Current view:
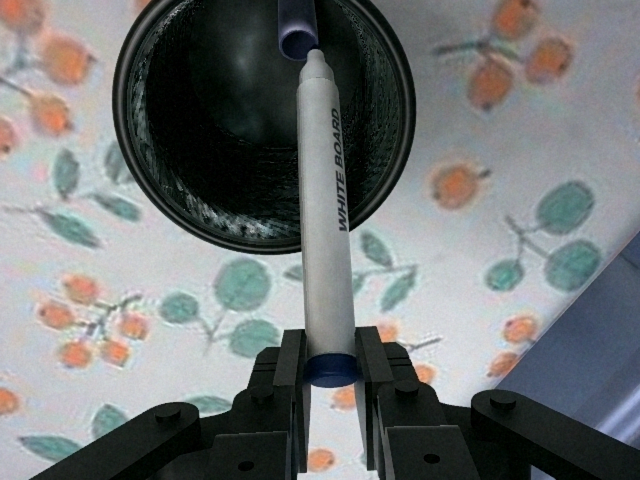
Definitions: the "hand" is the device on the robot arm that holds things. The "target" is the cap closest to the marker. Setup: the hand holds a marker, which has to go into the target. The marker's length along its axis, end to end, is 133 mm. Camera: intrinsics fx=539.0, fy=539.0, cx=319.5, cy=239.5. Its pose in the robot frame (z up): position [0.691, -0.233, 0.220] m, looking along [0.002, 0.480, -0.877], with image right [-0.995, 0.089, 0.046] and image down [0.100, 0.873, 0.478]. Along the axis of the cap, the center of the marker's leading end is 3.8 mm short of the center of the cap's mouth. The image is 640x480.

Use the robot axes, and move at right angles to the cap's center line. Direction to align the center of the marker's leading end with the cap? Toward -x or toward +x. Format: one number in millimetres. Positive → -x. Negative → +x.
-6.4

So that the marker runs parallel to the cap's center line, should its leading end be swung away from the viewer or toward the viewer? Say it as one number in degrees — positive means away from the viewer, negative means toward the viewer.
-1

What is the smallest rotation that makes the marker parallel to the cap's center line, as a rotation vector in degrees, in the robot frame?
[-1, -1, 1]

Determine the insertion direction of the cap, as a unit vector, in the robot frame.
[-0.02, -0.53, -0.85]

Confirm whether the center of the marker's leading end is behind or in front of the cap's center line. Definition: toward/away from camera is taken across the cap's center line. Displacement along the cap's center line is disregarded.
in front

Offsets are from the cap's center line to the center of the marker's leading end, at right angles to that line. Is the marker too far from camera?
No

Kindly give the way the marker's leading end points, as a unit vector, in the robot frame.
[-0.04, -0.51, -0.86]

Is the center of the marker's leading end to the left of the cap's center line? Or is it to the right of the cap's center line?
right

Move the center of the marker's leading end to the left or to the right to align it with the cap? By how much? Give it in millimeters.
left, 6.4 mm

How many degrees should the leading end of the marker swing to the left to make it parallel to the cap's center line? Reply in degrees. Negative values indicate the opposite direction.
1
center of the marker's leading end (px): [314, 45]
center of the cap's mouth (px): [298, 45]
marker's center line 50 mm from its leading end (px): [320, 143]
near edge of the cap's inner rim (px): [297, 31]
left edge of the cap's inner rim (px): [281, 47]
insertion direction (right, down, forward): [-0.06, -0.87, 0.49]
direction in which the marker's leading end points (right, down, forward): [-0.04, -0.86, 0.51]
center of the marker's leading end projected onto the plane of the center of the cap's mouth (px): [314, 38]
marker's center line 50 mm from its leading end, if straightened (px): [323, 145]
